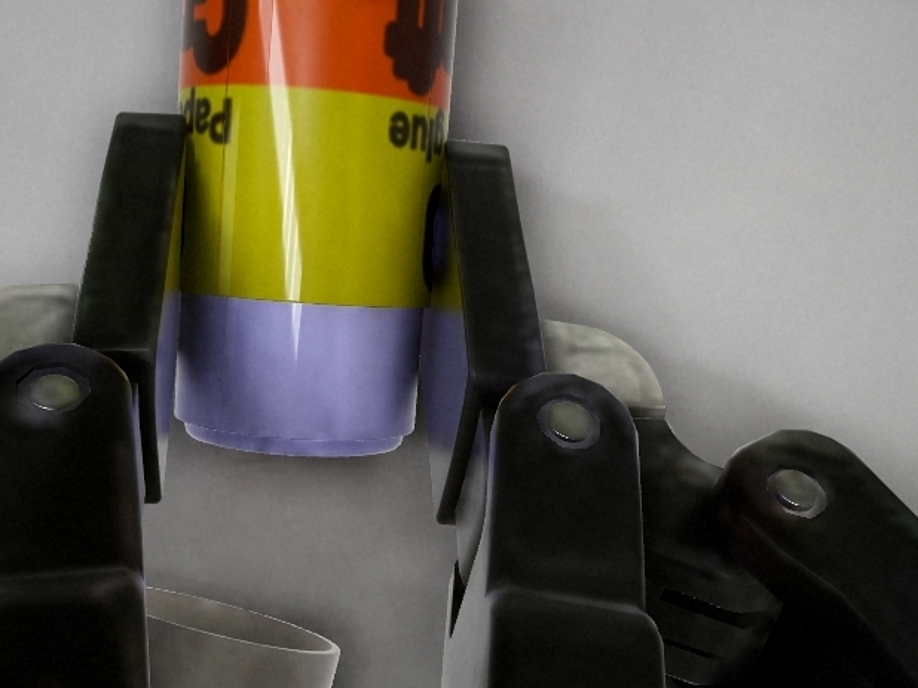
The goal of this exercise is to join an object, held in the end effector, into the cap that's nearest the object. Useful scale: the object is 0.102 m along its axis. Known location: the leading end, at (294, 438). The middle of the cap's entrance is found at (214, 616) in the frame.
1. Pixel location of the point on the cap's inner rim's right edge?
(332, 646)
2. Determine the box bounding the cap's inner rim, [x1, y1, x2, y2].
[92, 583, 332, 651]
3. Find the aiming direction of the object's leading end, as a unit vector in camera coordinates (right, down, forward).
[-0.07, 0.99, 0.14]
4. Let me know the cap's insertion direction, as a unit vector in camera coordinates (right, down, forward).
[-0.26, 0.96, -0.06]
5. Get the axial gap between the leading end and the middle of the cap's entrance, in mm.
21 mm
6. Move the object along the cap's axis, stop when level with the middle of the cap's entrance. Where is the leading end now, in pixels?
(244, 622)
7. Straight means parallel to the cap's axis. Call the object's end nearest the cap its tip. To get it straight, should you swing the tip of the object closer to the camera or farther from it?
closer
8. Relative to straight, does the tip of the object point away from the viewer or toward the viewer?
away
